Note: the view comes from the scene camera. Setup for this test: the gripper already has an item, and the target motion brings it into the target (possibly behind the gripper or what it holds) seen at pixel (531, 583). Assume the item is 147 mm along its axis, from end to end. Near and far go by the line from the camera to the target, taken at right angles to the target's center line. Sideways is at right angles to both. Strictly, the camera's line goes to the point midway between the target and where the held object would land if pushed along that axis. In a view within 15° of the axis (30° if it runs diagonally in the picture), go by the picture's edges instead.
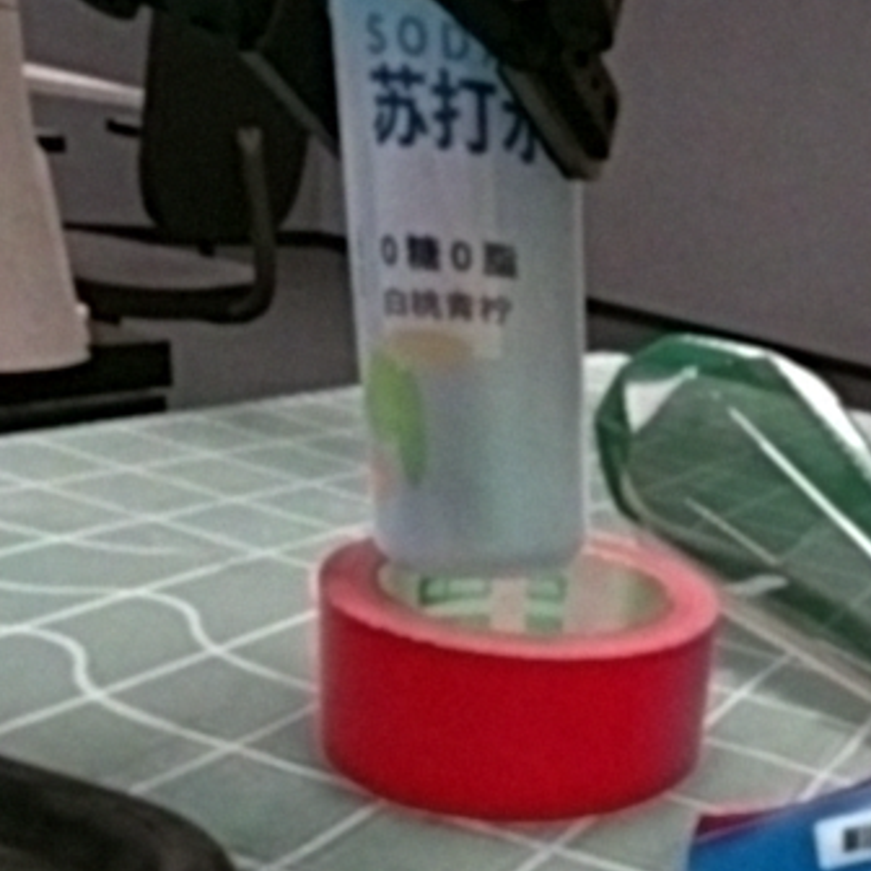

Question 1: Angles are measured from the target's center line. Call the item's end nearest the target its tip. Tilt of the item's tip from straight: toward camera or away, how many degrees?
Toward, 9°
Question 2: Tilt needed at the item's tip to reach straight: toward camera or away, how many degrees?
Away, 9°
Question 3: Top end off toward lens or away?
away
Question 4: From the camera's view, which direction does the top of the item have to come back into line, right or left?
Right
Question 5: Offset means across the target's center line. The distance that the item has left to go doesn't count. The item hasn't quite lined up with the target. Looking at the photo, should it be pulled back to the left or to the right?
It should be pulled back to the right.
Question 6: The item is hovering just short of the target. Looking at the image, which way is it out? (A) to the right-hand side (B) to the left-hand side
B
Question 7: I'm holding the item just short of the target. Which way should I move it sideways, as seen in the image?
Right.
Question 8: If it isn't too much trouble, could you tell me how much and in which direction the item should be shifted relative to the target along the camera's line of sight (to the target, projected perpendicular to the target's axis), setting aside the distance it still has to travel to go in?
6 mm away from the camera
